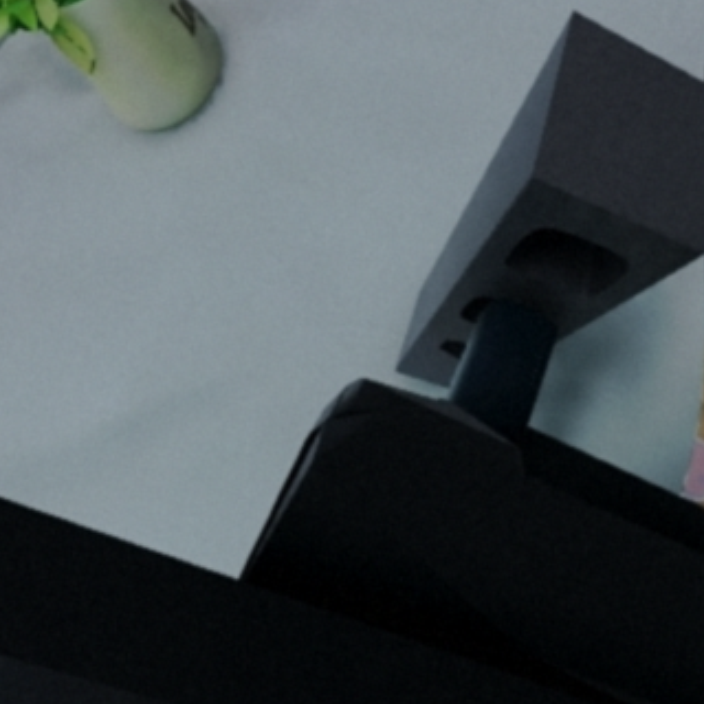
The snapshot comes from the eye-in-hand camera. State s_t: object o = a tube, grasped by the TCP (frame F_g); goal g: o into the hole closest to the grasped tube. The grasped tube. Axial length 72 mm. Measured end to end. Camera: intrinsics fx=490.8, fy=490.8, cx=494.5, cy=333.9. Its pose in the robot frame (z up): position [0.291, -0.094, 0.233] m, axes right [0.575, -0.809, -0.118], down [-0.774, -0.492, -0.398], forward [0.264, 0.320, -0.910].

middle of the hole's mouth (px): [504, 319]
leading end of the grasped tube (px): [519, 321]
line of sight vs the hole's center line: 67 degrees
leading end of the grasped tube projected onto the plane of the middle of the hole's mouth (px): [522, 311]
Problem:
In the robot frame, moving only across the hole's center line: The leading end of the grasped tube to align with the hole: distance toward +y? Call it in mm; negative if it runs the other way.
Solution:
+5.5
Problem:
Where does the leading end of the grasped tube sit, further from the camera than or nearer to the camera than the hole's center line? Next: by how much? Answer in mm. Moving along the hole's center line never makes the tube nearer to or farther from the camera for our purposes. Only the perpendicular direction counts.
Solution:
8.2 mm nearer
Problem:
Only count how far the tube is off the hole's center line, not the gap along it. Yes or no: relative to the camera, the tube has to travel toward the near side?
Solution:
No
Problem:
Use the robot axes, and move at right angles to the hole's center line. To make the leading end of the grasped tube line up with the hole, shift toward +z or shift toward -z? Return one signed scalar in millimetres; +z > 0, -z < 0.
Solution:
-7.2
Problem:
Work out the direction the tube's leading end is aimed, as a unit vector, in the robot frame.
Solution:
[0.95, 0.28, -0.09]
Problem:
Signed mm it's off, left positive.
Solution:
-4.5 mm
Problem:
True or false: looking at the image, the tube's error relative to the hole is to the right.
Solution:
True
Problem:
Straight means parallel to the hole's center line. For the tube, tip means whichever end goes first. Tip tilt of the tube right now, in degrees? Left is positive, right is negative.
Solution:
-7°
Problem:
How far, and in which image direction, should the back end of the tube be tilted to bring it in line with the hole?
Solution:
7° to the right
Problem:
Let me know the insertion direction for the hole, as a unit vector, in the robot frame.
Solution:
[0.92, 0.38, 0.00]
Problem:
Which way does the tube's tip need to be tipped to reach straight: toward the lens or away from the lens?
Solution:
Toward the lens, by 4°.
